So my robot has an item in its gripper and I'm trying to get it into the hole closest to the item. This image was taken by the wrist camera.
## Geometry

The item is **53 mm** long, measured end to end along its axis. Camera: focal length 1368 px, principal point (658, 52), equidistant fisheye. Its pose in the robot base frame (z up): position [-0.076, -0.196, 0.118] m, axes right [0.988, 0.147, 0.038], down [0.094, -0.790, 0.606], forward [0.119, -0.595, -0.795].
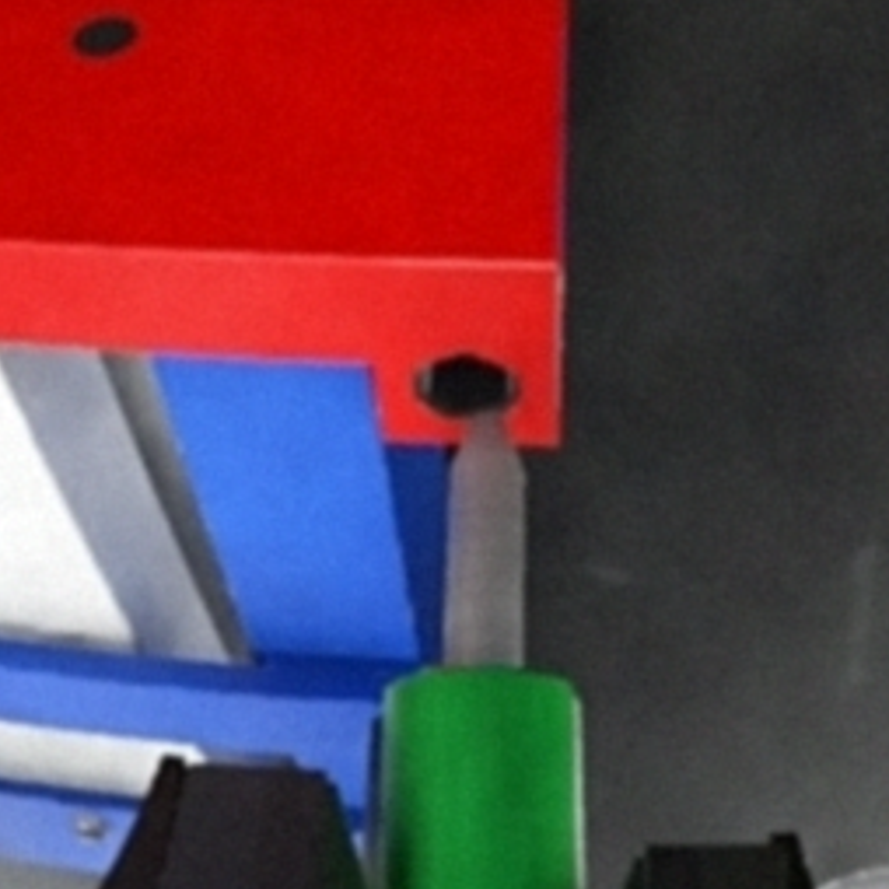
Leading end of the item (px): (488, 419)
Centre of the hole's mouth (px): (466, 390)
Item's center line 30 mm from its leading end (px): (482, 762)
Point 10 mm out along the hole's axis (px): (459, 485)
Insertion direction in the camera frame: [-0.04, -0.61, 0.79]
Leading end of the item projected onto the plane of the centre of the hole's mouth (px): (490, 391)
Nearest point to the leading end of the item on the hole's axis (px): (464, 418)
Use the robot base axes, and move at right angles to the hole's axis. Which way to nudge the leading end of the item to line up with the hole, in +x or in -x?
-x
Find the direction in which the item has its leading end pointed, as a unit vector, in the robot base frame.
[-0.03, 0.16, -0.99]
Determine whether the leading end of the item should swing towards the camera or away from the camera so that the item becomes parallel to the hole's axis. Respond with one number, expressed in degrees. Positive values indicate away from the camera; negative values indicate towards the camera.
+9
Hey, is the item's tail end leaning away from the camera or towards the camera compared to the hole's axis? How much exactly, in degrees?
Away, 9 degrees
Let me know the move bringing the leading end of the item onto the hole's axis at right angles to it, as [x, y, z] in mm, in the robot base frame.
[-2.1, -0.2, 0.0]
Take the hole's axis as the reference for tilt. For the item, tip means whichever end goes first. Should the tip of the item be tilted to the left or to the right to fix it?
The tip should be tilted to the right.
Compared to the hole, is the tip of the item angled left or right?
Left.
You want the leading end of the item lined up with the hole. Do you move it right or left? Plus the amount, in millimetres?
Left, 2.1 mm
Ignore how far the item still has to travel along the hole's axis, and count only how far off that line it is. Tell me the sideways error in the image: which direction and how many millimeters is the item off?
Right, 2.1 mm
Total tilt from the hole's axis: 9 degrees
